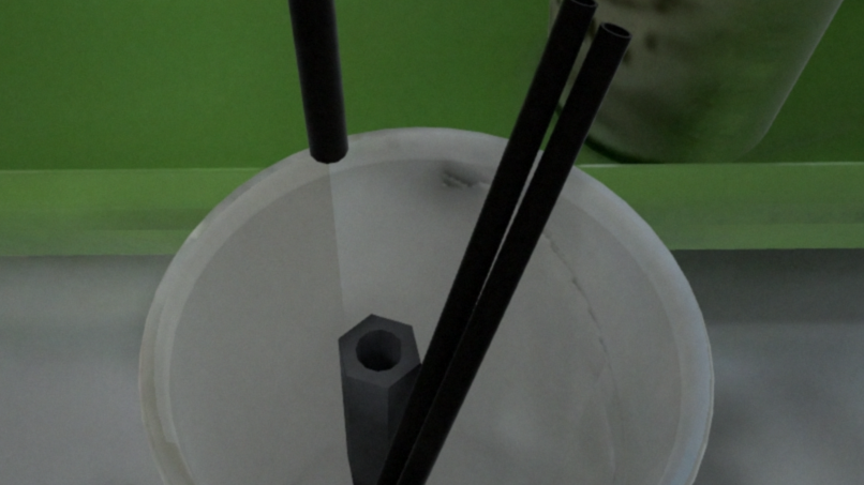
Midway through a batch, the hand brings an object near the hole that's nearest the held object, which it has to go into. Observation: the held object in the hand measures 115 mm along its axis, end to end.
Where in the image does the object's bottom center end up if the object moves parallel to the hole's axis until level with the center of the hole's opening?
(347, 396)
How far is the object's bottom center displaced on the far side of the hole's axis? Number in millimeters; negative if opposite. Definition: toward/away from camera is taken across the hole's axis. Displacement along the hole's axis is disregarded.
-8
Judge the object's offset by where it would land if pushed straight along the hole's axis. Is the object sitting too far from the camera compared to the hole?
No
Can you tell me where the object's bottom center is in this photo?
(328, 148)
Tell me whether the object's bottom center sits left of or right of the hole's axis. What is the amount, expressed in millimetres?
left, 5 mm
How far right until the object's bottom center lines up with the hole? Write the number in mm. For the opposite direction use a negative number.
5
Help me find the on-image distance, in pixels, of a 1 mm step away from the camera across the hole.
5.5
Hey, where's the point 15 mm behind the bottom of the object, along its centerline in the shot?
(317, 49)
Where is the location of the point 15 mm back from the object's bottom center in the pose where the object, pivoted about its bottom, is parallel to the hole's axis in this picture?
(321, 47)
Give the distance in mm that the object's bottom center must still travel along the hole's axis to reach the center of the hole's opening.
60 mm
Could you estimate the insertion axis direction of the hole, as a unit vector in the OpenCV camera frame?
[0.01, 0.52, 0.86]
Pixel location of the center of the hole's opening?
(379, 350)
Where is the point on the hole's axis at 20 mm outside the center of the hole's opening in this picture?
(378, 282)
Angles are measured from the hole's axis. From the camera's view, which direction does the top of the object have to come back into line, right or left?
Right
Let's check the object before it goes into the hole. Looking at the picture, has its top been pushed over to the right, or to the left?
Left
